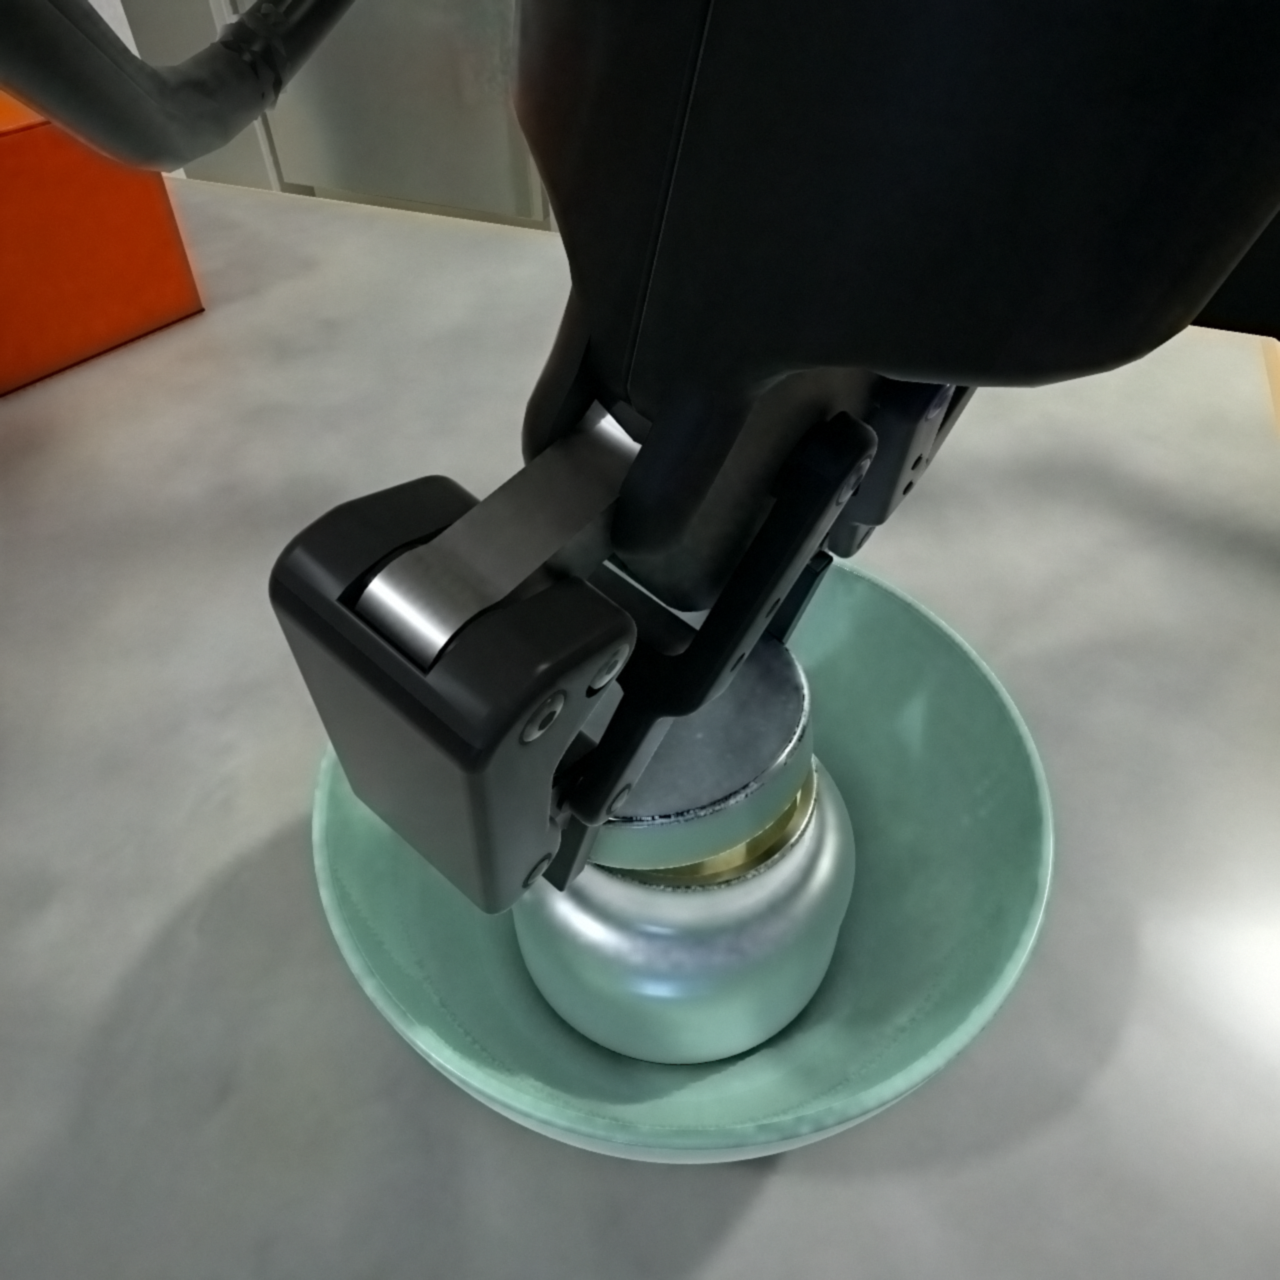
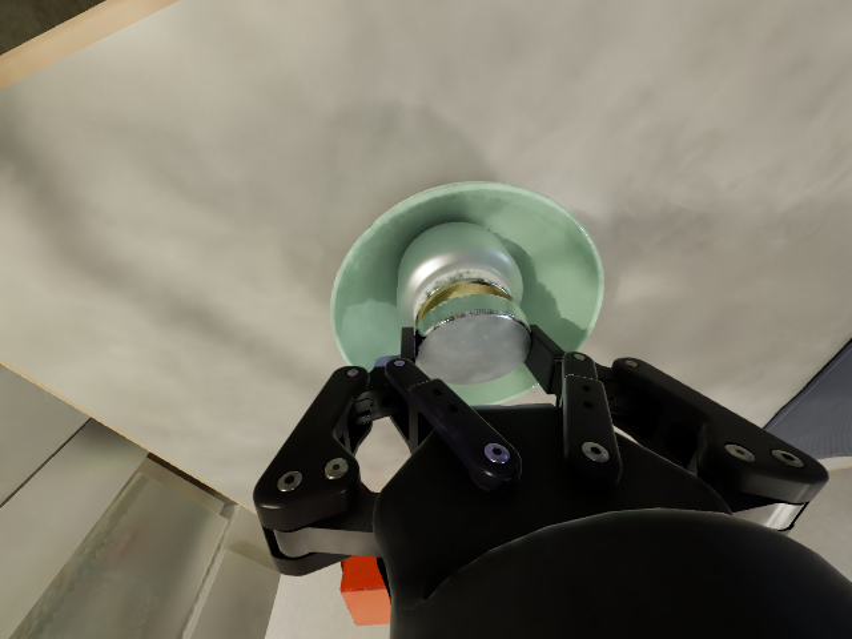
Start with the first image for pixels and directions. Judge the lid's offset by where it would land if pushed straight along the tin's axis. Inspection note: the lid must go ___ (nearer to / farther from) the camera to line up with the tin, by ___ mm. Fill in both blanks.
Nearer to, 1.5 mm

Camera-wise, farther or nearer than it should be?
Farther

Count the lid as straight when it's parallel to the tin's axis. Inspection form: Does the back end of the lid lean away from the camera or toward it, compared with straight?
The back end leans 6° away from the camera.

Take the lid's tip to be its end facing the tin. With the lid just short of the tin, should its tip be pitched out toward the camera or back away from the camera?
Back away from the camera

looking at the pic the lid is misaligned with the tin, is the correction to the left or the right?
to the right

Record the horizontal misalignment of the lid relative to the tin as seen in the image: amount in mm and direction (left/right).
4.7 mm left

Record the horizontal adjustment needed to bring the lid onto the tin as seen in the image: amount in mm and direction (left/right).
4.7 mm right

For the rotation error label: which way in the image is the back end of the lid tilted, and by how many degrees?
Left, 8°

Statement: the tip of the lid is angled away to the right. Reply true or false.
true
